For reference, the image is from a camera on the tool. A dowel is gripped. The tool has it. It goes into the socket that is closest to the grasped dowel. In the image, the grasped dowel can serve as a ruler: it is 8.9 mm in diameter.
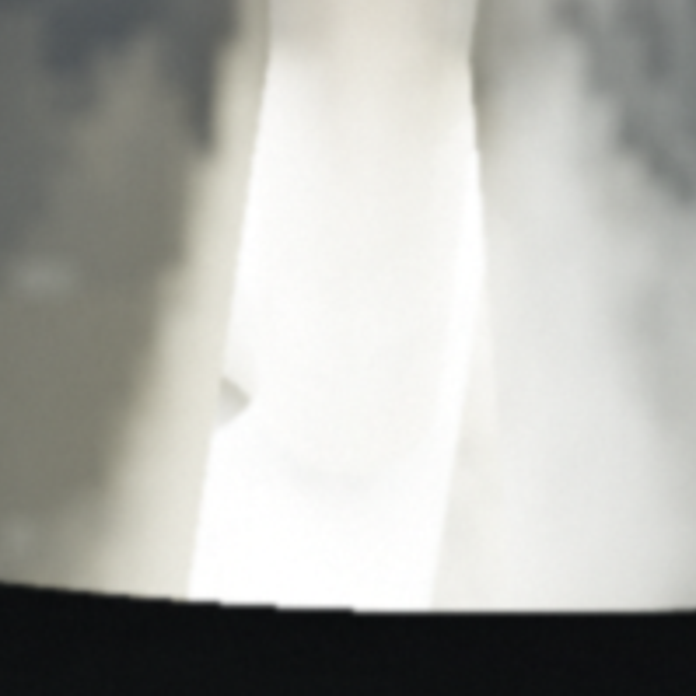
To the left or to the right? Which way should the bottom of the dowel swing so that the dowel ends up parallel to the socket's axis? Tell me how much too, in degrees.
left, 0.1°
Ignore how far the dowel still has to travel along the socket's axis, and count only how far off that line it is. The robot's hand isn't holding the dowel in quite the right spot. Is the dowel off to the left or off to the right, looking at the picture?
It's off to the right.
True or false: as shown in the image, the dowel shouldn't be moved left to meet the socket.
False
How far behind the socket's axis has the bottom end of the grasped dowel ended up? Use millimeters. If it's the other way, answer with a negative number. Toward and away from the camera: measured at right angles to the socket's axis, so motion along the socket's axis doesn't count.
-4
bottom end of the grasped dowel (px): (349, 392)
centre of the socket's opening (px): (170, 344)
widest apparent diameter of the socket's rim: 203 px
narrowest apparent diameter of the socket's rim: 185 px
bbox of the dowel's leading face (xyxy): [258, 310, 439, 477]
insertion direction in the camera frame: [-0.02, 0.47, 0.88]
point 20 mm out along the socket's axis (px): (157, 163)
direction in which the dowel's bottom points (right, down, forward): [-0.01, 0.48, 0.88]
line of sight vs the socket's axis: 23.7°
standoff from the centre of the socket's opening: 4 mm
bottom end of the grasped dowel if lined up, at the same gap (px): (168, 315)
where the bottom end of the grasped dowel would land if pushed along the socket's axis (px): (347, 419)
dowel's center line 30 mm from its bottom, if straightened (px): (368, 98)
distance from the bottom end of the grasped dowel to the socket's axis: 10 mm
